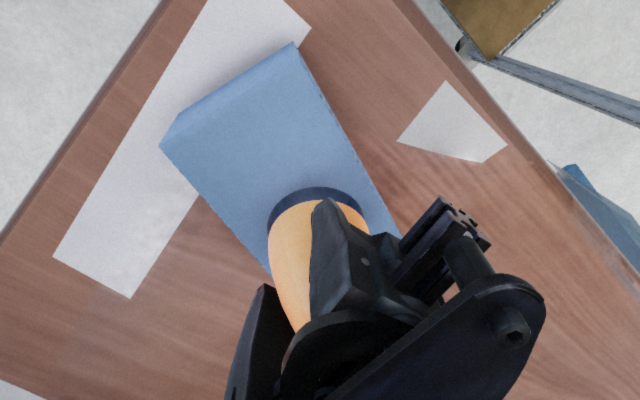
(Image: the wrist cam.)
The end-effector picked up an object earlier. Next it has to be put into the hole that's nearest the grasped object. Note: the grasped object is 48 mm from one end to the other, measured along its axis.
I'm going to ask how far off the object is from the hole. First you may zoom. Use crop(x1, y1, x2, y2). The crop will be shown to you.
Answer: crop(230, 110, 430, 310)
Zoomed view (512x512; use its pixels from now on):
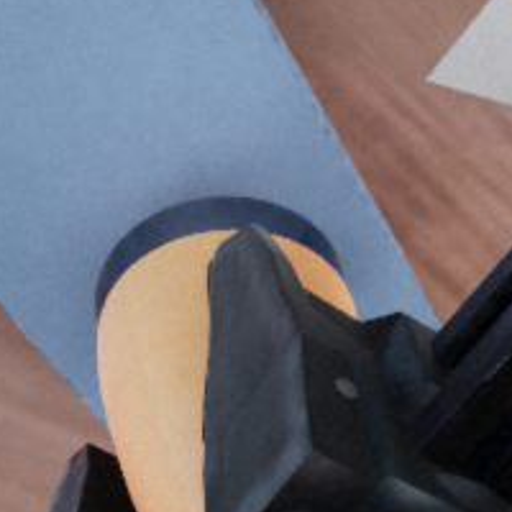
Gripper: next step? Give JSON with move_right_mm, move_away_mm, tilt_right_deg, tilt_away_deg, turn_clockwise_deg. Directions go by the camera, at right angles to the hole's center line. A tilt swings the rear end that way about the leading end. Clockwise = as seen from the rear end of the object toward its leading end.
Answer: {"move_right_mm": 0.0, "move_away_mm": 3.7, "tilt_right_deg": 1, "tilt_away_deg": -1, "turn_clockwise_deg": 0}
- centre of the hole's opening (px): [221, 304]
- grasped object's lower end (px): [226, 333]
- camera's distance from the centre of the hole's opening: 15.5 cm
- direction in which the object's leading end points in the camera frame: [-0.10, -0.51, 0.86]
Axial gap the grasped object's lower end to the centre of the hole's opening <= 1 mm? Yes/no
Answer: no
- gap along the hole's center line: 13 mm
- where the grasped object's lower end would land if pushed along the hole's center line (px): [217, 284]
